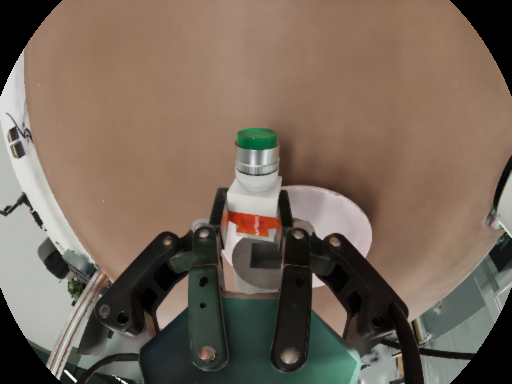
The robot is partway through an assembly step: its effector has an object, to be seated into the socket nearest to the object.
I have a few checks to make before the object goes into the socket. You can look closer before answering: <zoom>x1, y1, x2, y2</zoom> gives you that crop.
<zoom>130, 110, 320, 300</zoom>
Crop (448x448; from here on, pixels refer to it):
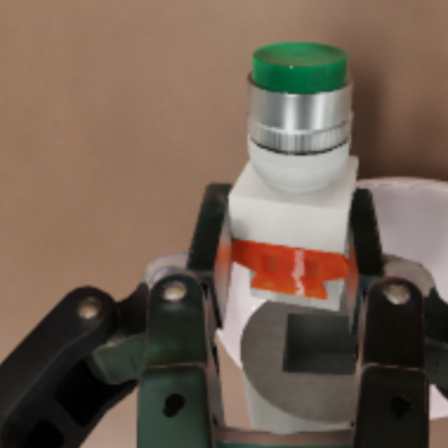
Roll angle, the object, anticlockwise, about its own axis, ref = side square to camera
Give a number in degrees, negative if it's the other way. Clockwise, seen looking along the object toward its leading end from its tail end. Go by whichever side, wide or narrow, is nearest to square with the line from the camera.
-11
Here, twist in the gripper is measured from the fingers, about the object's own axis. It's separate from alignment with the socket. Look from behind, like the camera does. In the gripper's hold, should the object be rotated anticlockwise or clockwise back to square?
It should be rotated anticlockwise by 11 degrees.
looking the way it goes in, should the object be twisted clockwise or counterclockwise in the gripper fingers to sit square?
counterclockwise
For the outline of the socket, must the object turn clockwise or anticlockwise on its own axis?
anticlockwise
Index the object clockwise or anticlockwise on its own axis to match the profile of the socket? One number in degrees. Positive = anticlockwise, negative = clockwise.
8
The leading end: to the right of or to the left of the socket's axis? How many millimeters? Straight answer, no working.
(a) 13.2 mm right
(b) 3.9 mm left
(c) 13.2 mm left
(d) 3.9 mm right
c
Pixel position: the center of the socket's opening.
(330, 343)
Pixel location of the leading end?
(296, 293)
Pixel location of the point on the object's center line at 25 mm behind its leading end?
(297, 237)
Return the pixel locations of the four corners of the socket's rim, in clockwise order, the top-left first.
(287, 313), (372, 316), (377, 375), (281, 371)
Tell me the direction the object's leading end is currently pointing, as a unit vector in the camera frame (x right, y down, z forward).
[-0.01, 0.83, 0.56]
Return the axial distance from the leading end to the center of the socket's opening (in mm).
28.9
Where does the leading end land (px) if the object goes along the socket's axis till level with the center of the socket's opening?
(296, 344)
